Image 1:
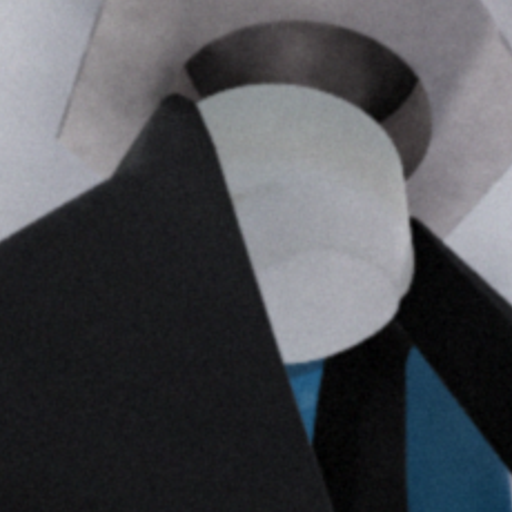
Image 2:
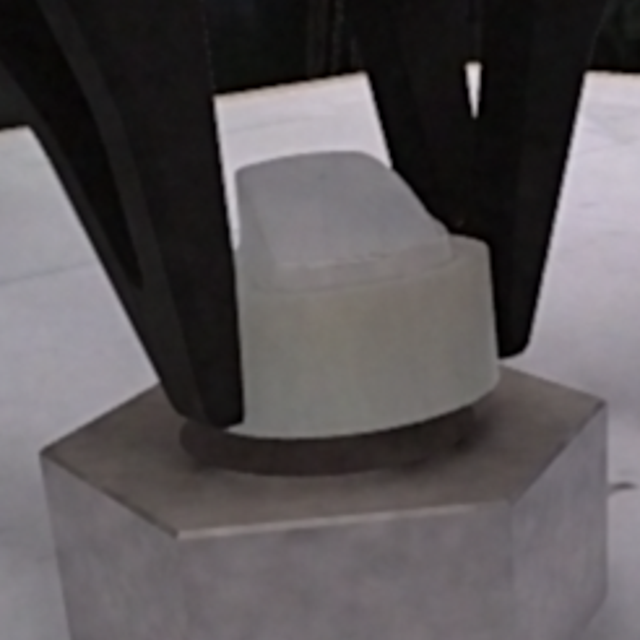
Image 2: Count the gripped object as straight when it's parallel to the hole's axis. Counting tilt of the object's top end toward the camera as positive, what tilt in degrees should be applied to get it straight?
3°
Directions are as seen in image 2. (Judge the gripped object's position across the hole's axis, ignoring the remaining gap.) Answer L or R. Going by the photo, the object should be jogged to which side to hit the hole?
L
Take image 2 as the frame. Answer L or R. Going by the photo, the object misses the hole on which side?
R
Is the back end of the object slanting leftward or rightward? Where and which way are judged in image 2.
It slants leftward.
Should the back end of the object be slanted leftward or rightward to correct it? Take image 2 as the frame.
It should be slanted rightward.
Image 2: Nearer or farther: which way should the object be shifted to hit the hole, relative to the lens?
Farther
